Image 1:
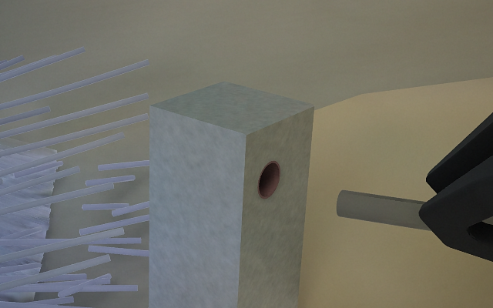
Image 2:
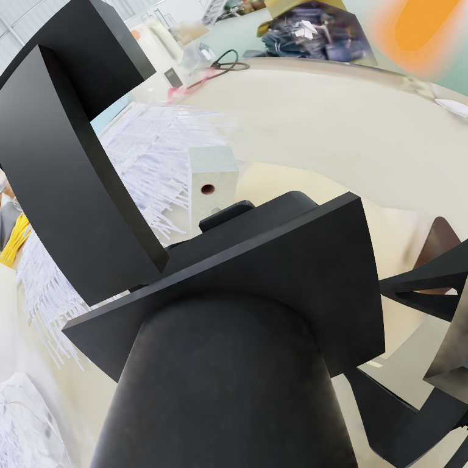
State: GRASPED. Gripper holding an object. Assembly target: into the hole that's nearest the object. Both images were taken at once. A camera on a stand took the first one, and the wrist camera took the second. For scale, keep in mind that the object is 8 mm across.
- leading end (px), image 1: [340, 203]
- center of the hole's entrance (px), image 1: [269, 179]
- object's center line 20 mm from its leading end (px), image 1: [407, 213]
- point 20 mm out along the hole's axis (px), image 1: [325, 198]
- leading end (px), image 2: [215, 211]
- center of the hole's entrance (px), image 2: [207, 189]
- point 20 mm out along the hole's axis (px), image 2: [211, 206]
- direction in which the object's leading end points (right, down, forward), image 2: [-0.42, -0.71, 0.57]
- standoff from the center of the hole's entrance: 23 mm
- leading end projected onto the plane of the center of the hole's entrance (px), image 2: [211, 190]
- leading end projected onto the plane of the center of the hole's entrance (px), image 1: [274, 181]
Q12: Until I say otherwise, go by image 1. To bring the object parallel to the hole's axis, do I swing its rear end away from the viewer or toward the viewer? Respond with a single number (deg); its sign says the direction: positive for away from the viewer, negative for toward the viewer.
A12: -9
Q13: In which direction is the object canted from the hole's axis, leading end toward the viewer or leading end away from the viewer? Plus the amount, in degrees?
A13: toward, 9°
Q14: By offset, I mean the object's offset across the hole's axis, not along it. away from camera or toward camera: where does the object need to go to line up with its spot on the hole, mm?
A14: toward camera, 3 mm
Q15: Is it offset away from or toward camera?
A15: Away
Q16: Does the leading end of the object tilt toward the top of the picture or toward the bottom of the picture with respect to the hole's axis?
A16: down
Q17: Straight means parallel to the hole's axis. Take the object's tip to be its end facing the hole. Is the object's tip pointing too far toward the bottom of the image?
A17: Yes
